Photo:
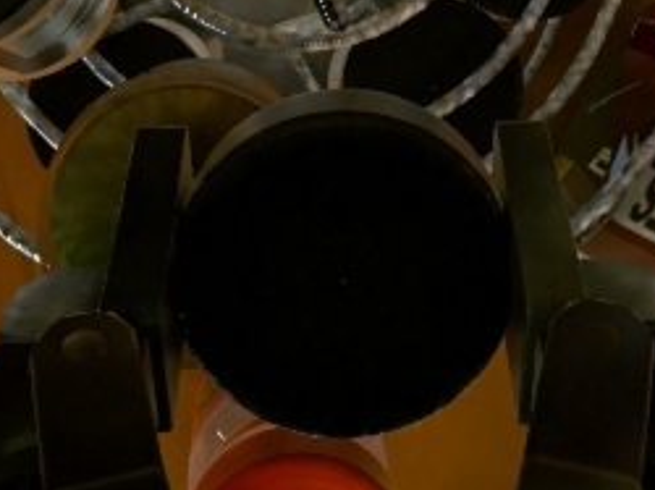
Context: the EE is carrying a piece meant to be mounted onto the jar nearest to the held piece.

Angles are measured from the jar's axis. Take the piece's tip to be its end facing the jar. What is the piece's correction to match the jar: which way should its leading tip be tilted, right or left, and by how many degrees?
Left, 4 degrees
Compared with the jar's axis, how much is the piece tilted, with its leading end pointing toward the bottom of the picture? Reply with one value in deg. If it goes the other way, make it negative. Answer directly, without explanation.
-11
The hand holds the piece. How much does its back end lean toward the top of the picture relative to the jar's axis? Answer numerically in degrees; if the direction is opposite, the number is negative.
-11
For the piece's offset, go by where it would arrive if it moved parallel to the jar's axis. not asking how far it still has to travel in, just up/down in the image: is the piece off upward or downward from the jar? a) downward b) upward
a
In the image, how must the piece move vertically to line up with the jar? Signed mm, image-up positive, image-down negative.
+2.2 mm
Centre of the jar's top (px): (184, 213)
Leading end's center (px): (343, 245)
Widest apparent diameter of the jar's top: 253 px
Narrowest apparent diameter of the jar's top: 246 px
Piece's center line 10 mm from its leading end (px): (343, 273)
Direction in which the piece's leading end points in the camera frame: [-0.01, -0.17, 0.99]
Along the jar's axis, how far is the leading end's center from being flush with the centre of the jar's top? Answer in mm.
Hard to tell when looking along the axis: about 13 to 34 mm. A side view would help.
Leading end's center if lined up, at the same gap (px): (179, 232)
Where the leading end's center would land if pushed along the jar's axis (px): (334, 226)
